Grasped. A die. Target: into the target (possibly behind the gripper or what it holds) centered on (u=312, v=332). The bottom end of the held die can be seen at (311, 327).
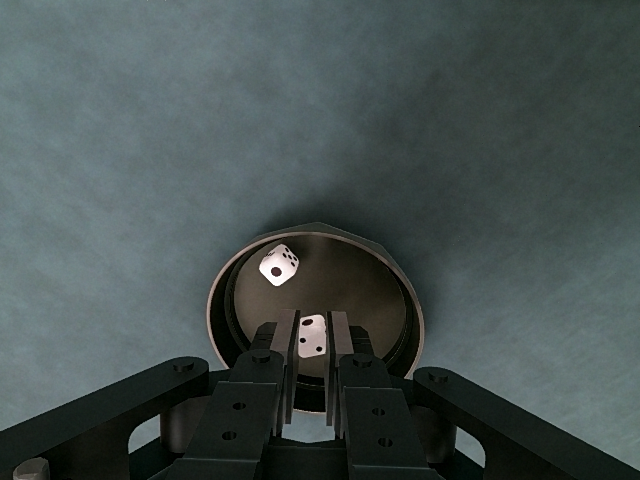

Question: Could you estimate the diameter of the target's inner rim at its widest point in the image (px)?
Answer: 213 px

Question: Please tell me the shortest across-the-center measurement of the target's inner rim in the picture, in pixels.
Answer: 174 px

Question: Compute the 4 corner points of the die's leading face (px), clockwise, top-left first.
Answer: (293, 317), (322, 311), (329, 336), (300, 342)

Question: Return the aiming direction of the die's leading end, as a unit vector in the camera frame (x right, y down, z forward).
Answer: [0.00, -0.35, 0.94]

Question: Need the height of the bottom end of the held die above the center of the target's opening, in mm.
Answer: 5.0 mm

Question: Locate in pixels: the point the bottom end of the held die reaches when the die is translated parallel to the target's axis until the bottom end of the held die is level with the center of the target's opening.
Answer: (313, 319)

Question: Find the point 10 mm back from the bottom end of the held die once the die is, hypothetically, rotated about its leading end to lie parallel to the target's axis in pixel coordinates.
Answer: (307, 344)

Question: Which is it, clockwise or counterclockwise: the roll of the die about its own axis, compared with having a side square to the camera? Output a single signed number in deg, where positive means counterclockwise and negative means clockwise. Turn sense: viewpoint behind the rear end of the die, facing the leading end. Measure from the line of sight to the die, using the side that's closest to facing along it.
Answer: 15

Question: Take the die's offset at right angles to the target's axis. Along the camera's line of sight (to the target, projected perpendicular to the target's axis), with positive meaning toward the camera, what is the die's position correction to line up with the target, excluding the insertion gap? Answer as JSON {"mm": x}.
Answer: {"mm": -5.8}

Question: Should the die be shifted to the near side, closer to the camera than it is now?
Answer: No

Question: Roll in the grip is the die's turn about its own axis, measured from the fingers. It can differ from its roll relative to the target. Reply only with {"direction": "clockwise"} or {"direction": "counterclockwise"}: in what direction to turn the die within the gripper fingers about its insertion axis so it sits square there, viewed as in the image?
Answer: {"direction": "clockwise"}

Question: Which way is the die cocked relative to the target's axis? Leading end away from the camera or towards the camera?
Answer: Away

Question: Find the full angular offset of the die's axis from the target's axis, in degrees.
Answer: 8°
